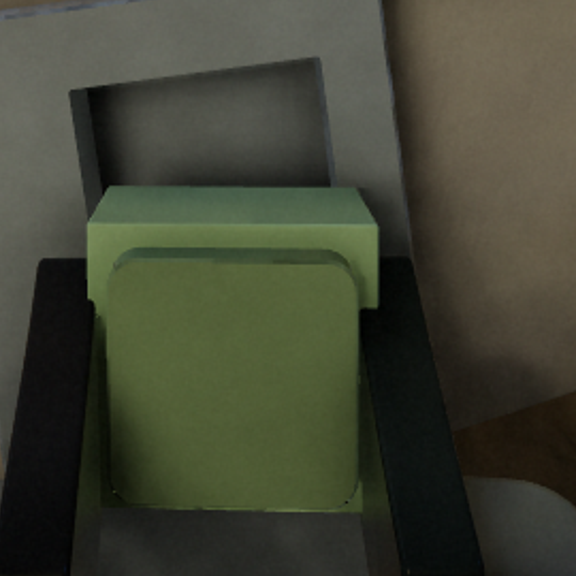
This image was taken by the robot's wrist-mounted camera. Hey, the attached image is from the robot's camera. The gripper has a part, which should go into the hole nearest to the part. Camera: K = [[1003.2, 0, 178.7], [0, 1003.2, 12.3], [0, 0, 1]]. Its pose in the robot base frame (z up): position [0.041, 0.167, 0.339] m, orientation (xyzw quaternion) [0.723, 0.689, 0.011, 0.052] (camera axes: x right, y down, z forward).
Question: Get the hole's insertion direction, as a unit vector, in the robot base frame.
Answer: [0.00, 0.00, -1.00]
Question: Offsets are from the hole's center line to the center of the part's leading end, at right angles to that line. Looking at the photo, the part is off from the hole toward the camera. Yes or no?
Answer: No
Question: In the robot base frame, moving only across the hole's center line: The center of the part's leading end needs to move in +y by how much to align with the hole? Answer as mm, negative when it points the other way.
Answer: -2.2
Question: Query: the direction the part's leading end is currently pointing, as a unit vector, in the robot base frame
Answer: [0.06, -0.01, -1.00]
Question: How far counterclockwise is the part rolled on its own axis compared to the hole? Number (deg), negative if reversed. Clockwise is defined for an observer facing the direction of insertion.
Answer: -8
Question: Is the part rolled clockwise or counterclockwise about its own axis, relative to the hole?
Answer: clockwise
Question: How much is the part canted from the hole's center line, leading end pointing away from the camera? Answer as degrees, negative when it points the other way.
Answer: +3
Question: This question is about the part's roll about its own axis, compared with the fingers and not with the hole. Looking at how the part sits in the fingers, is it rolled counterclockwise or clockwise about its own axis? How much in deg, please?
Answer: 1° clockwise
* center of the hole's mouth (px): x=210, y=197
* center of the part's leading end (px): x=231, y=309
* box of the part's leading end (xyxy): [107, 185, 356, 434]
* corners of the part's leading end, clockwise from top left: x=107, y=185, x=356, y=187, x=356, y=434, x=109, y=429
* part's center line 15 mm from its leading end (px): x=231, y=353
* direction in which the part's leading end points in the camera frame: [0.05, -0.03, 1.00]
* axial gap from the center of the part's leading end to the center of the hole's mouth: 4.4 mm
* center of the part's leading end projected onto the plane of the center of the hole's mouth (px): x=231, y=296
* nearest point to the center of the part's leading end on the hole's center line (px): x=210, y=206
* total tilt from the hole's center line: 3°
